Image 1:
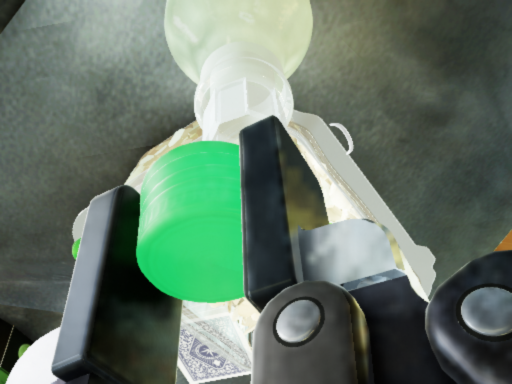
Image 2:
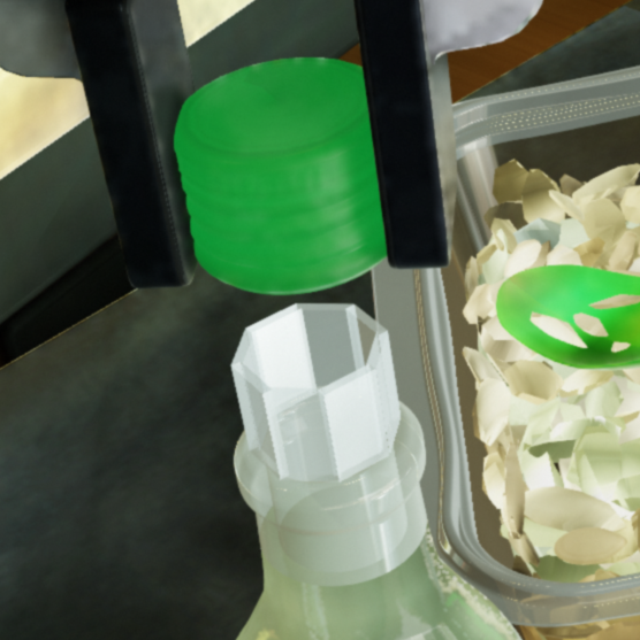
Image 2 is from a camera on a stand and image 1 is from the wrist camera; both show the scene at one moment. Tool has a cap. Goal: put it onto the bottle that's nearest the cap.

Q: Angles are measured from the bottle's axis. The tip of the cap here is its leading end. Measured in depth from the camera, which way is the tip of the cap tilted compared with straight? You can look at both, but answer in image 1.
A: Toward the camera
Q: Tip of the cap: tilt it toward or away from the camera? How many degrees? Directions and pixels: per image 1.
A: Away, 2°
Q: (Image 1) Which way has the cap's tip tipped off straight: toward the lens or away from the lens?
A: Toward the lens, by 2°.
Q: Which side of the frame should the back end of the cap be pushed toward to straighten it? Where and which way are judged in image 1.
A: Left
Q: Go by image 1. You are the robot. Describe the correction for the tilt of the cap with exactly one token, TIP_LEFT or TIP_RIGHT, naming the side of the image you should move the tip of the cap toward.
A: TIP_RIGHT
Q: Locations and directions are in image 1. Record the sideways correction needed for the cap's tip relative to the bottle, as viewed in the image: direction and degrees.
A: Right, 2°
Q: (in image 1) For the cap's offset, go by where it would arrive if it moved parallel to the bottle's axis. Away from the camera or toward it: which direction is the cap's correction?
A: Away from the camera.
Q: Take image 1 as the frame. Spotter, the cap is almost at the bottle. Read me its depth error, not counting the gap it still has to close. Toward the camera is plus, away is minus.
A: +6.6 mm
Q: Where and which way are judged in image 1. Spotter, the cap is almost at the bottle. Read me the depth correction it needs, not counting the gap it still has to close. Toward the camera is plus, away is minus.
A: -6.6 mm
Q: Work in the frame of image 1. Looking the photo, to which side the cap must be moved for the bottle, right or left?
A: Right
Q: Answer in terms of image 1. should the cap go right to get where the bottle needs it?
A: yes
